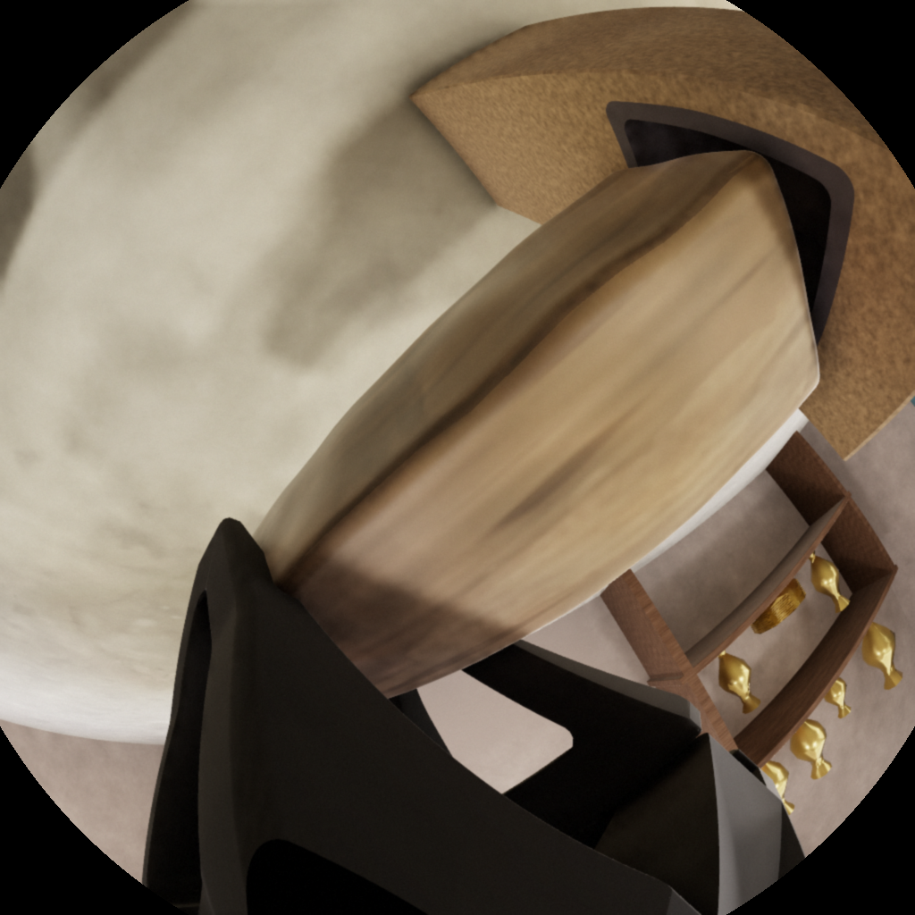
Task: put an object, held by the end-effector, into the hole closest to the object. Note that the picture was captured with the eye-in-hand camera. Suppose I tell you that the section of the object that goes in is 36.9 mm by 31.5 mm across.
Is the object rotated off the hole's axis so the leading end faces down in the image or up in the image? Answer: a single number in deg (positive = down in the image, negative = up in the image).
0

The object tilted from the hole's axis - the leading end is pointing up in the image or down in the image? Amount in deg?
0°

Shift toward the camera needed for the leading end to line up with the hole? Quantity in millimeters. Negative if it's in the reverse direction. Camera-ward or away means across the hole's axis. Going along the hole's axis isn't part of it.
-1.9

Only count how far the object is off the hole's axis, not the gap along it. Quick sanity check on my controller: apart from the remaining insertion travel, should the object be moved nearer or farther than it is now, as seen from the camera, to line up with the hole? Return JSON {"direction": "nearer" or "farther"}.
{"direction": "farther"}

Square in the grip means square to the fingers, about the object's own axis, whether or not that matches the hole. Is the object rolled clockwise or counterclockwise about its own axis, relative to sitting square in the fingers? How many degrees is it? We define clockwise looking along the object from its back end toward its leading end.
16° counterclockwise

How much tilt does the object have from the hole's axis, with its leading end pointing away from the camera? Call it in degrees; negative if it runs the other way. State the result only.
0

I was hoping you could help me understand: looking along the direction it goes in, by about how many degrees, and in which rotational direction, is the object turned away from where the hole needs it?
23° counterclockwise

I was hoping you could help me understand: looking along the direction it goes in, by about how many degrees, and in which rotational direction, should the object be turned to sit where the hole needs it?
23° clockwise

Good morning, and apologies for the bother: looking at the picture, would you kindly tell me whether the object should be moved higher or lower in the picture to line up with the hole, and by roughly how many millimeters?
Higher, by 2.3 mm

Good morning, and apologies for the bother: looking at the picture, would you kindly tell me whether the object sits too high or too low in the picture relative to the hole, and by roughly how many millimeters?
Too low, by 2.3 mm

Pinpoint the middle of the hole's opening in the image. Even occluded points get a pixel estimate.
(726, 244)

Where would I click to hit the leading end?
(729, 261)

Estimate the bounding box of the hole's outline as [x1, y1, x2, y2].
[617, 114, 837, 371]

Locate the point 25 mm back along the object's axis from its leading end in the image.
(622, 362)

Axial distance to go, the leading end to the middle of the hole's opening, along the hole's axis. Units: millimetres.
3.4 mm

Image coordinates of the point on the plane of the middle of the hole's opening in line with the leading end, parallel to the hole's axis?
(741, 250)
